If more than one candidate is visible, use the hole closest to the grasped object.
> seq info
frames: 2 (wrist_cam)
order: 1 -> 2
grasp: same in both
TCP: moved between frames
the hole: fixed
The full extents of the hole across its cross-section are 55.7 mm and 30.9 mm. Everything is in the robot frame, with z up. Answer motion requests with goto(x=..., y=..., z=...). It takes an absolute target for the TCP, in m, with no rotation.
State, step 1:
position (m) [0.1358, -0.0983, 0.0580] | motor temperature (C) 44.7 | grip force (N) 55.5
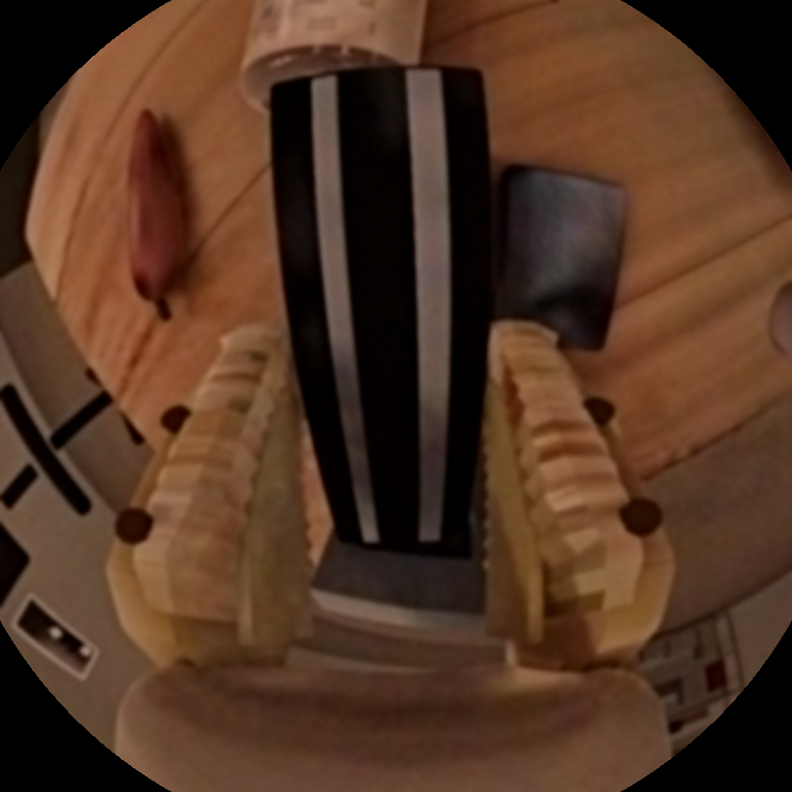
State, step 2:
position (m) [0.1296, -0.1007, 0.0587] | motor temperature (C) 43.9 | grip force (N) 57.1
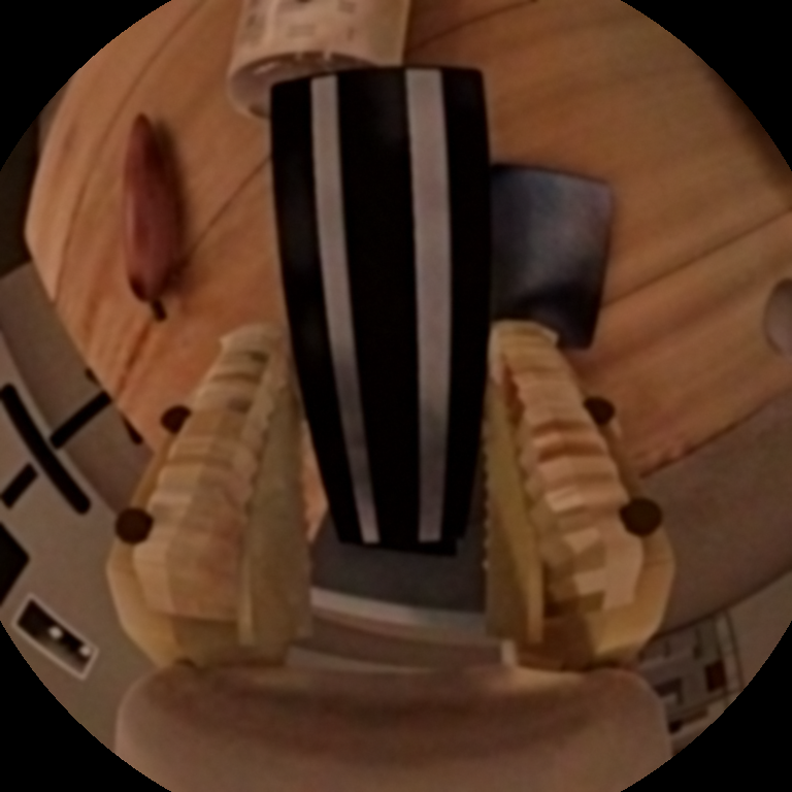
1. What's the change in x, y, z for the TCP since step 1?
[-0.0062, -0.0024, 0.0007]
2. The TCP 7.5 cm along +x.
goto(x=0.2046, y=-0.1007, z=0.0587)
